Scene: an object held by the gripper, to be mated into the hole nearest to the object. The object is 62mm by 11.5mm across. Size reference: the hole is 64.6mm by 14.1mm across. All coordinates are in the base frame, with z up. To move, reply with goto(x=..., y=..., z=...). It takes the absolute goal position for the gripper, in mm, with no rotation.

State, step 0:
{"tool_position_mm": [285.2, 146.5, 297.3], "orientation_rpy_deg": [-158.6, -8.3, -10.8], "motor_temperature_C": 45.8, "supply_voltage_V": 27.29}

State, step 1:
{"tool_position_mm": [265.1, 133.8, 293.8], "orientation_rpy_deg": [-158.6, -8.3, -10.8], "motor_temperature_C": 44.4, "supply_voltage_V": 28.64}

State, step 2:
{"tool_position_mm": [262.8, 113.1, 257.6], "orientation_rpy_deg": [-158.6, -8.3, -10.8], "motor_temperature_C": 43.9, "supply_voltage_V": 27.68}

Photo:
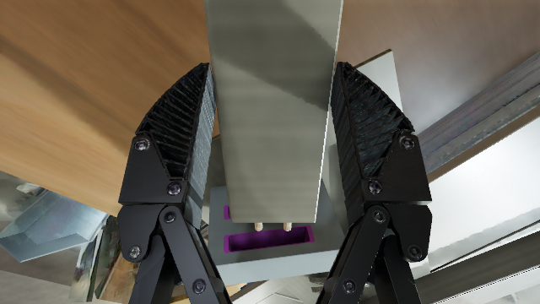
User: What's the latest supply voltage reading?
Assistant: 27.68 V

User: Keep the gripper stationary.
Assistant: goto(x=262.8, y=113.1, z=257.6)

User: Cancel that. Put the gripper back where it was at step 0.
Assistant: goto(x=285.2, y=146.5, z=297.3)
